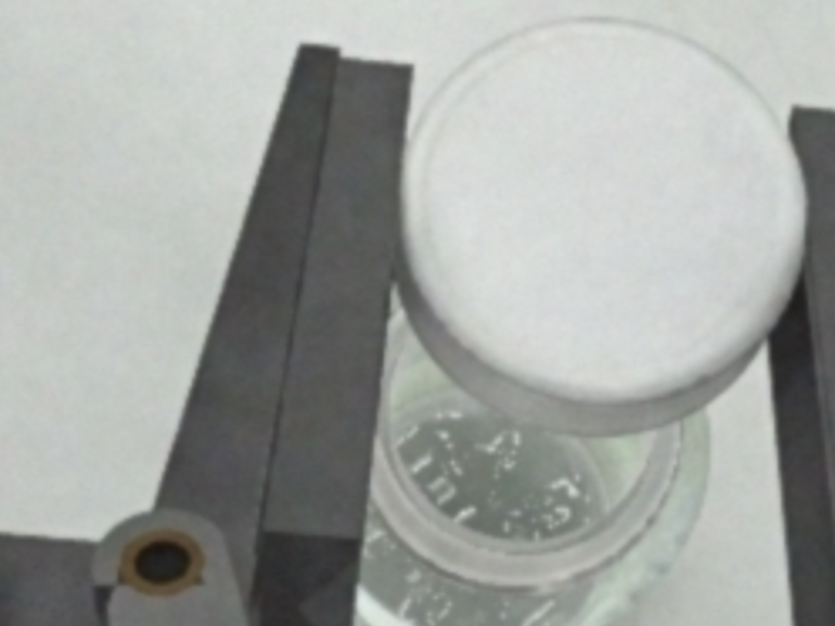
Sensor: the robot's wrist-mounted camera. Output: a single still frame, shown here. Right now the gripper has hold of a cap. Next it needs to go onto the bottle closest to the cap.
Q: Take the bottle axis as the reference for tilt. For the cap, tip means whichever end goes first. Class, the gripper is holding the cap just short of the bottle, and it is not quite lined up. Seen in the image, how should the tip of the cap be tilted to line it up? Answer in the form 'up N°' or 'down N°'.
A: up 6°
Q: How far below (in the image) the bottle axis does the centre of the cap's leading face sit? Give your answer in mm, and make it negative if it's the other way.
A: -11.9
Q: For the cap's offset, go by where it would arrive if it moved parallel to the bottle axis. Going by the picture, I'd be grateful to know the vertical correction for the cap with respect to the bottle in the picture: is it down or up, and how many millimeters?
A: Down, 11.9 mm
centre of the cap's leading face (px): (589, 243)
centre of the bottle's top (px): (524, 405)
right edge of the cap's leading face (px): (786, 247)
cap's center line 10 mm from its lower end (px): (601, 210)
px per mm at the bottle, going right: 8.6
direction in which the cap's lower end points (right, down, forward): [-0.09, 0.33, 0.94]
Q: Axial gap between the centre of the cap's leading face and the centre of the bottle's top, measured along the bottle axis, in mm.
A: Can't tell exactly from nearly end-on: roughly 13 to 36 mm. A look from the side would help.
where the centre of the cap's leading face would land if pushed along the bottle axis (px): (563, 305)
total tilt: 6°
